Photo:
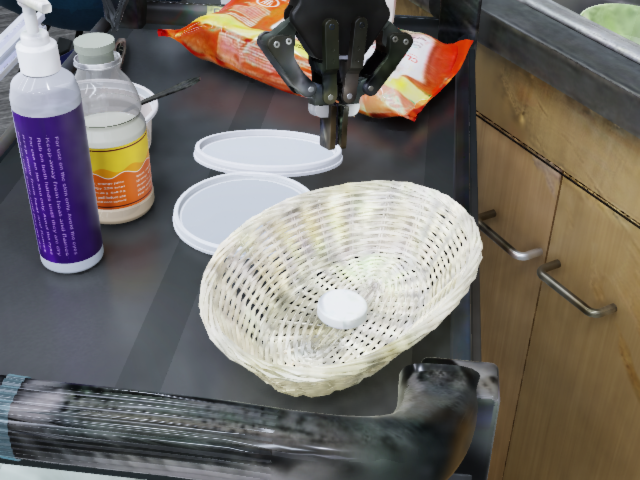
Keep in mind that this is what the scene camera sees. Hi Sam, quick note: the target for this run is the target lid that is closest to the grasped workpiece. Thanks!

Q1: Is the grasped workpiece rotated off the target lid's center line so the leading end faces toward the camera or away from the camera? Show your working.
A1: Leading end at x=268, y=156
10 mm back along its center line: x=268, y=144
If it were straight, that would be at x=268, y=145
The difference has a component of 1.5 px away from the camera
At about 0.6 px/mm, that's 1.5 / 0.6 = 2.5 mm
Its upper end leans asin(2.5 / 10) = 14° that way, so its leading end points toward the camera
Final answer: Toward
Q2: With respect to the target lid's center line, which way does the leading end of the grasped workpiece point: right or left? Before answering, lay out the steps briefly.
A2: Leading end at x=268, y=156
10 mm back along its center line: x=268, y=144
If it were straight, that would be at x=268, y=145
The difference has a component of 0.6 px right
At about 1.25 px/mm, that's 0.6 / 1.25 = 0.5 mm
Its upper end leans asin(0.5 / 10) = 3° that way, so its leading end points left
Final answer: Left
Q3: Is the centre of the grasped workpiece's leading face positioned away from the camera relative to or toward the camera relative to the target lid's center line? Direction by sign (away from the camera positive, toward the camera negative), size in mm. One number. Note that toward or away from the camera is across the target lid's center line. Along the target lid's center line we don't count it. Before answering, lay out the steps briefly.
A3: Leading end at x=268, y=156, target lid at x=246, y=207
Gap along the axis ≈ 37.4 mm
Pushed straight on, it lands at x=269, y=195
Its miss has a component of 11.3 px away from the camera
Scale that way ≈ 0.65 px/mm
Offset = 11.3 / 0.65 = 17.4 mm
Final answer: 17.4
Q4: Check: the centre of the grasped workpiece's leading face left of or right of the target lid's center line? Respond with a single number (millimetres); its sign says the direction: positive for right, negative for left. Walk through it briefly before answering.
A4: Leading end at x=268, y=156, target lid at x=246, y=207
Gap along the axis ≈ 37.4 mm
Pushed straight on, it lands at x=269, y=195
Its miss has a component of 23.3 px right
Scale that way ≈ 1.22 px/mm
Offset = 23.3 / 1.22 = 19.1 mm
Final answer: 19.1
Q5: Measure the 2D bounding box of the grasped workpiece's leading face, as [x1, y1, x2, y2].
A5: [193, 138, 342, 177]
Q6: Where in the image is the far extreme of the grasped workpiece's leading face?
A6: x=266, y=138
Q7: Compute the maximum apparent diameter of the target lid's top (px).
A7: 145 px
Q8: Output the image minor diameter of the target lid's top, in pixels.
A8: 78 px
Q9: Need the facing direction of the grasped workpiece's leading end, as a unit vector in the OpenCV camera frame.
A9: [-0.04, 0.94, 0.34]
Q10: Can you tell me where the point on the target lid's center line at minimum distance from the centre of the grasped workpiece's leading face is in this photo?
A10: x=244, y=167
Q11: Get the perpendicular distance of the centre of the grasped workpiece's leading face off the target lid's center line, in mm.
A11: 25.9 mm
